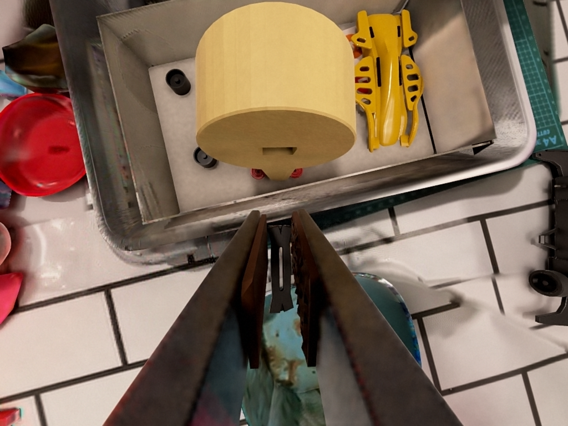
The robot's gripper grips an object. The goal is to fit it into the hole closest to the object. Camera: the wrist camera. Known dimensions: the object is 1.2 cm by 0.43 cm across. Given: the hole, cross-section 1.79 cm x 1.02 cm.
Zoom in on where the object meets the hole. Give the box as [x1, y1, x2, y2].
[200, 110, 410, 320]
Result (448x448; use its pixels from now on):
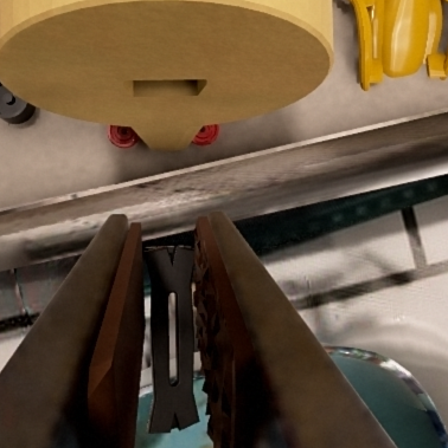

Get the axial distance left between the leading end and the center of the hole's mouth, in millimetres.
34.6

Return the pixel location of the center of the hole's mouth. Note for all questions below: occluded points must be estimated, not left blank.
[165, 88]

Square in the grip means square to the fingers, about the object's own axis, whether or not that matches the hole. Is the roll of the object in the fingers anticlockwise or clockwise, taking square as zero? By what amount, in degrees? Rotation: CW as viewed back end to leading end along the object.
21° clockwise

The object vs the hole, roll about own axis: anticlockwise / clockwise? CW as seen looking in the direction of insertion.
clockwise

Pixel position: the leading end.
[168, 245]

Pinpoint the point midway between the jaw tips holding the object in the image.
[168, 272]

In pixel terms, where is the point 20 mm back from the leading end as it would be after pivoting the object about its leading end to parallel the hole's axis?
[170, 337]

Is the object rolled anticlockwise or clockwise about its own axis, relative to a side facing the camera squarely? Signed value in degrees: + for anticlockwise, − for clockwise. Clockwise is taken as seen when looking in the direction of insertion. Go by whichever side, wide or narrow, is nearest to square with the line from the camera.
-21
